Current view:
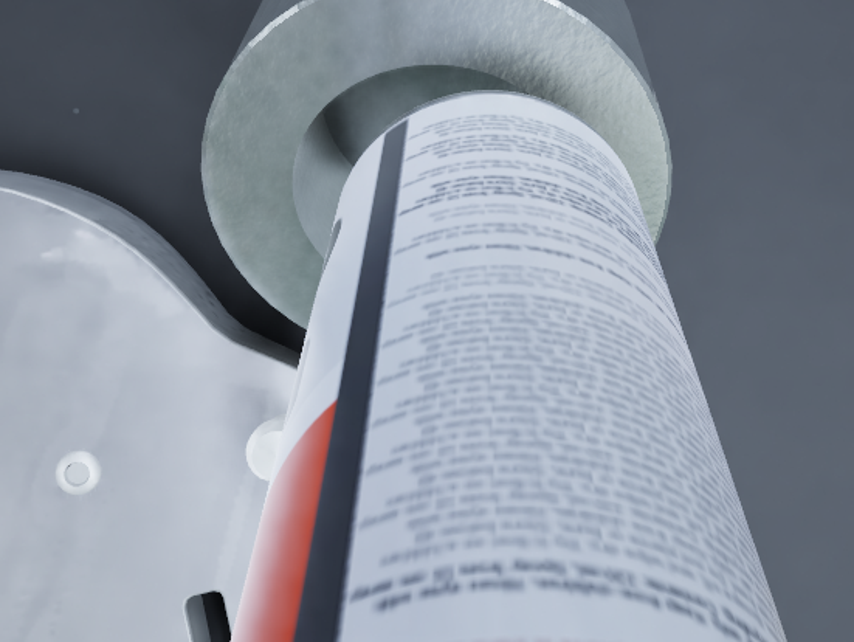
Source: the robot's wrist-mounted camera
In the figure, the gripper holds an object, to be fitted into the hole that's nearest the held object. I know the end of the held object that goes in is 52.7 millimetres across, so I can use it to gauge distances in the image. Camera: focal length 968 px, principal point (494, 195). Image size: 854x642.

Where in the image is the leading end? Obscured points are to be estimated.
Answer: (488, 226)
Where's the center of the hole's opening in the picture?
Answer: (437, 195)
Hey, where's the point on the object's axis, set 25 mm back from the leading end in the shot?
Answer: (491, 306)
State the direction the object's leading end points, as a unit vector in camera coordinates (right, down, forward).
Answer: [-0.02, -0.47, 0.88]
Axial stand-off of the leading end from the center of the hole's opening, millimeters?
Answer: 11.7 mm
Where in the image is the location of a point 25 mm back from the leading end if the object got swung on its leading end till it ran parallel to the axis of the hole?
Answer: (488, 319)
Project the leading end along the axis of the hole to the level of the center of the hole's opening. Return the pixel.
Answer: (488, 189)
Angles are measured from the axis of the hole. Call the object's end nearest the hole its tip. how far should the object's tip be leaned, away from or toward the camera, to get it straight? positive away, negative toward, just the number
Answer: -6°
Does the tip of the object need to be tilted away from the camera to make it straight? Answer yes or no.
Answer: no
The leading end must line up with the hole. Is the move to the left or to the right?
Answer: Left
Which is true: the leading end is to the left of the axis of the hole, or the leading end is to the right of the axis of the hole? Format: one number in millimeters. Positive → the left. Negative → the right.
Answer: -9.4
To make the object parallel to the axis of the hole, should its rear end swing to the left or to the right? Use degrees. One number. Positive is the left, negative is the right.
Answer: 1
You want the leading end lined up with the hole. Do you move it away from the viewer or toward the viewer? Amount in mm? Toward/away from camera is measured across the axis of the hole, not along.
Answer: Away, 1.8 mm
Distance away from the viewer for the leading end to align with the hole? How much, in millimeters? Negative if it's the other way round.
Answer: 1.8
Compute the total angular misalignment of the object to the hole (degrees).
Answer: 6°
